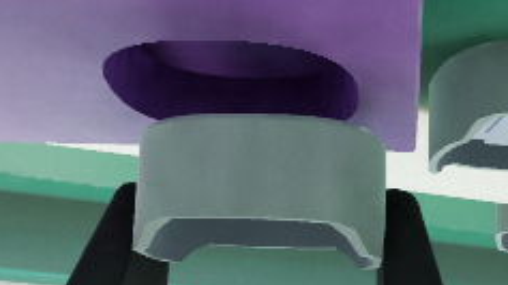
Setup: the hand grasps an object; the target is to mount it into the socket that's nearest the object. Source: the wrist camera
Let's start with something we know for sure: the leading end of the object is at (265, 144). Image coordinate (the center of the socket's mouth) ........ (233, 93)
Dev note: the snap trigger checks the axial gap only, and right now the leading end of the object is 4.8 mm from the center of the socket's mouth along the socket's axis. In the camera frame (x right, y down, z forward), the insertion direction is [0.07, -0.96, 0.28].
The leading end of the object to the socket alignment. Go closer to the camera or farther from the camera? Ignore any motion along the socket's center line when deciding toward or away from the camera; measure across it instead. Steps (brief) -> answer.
Leading end at (265, 144), socket at (233, 93)
Gap along the axis ≈ 4.8 mm
Pushed straight in, it lands at (267, 101)
Its miss has a component of 5.2 px farther from the camera
Scale that way ≈ 2.94 px/mm
Offset = 5.2 / 2.94 = 1.8 mm
So: Closer

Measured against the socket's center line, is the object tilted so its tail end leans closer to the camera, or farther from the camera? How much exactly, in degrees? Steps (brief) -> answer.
Leading end at (265, 144)
10 mm back along its center line: (261, 239)
If it were straight, that would be at (258, 238)
The difference has a component of 1.0 px farther from the camera
At about 1.6 px/mm, that's 1.0 / 1.6 = 0.6 mm
Its tail end leans asin(0.6 / 10) = 3° that way, so its leading end points closer to the camera
So: Farther, 3°

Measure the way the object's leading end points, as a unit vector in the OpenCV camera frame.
[0.05, -0.97, 0.22]
